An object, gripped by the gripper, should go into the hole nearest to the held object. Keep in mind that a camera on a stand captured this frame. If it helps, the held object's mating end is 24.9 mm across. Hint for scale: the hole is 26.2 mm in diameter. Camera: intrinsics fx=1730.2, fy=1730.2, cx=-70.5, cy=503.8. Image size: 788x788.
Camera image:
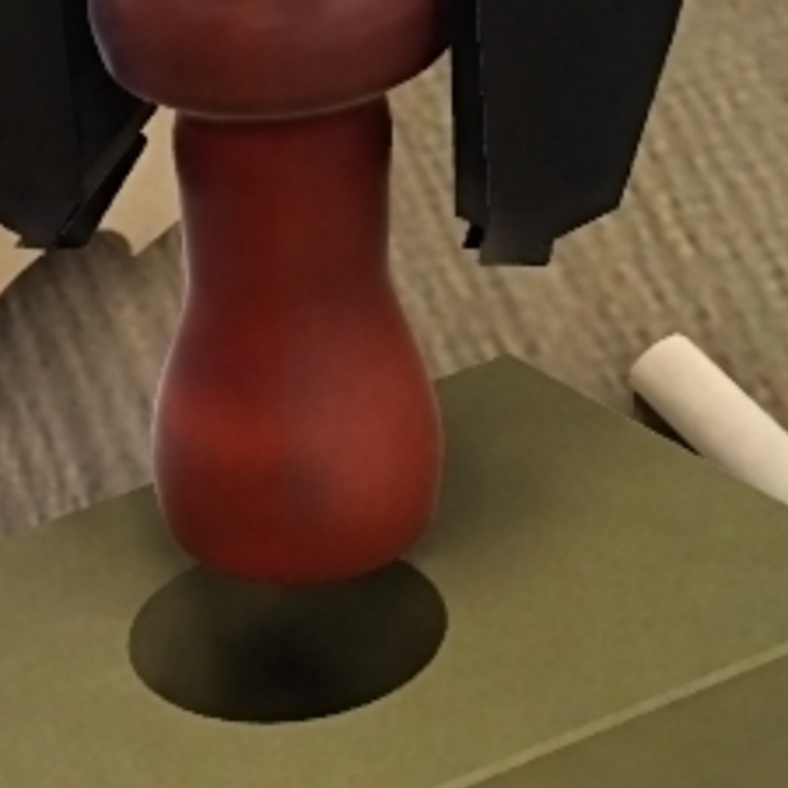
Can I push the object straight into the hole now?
No. Swing the object's tail end 4° left and 3° away from the camera, pivoting on its leading end. Move the object 2.4 mm left and 14.5 mm towards the camera. Then slide it straight in.
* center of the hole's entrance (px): (283, 625)
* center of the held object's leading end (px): (297, 510)
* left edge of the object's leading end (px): (162, 520)
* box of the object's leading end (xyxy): [163, 439, 436, 590]
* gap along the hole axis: 2.3 mm
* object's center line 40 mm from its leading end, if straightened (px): (238, 77)
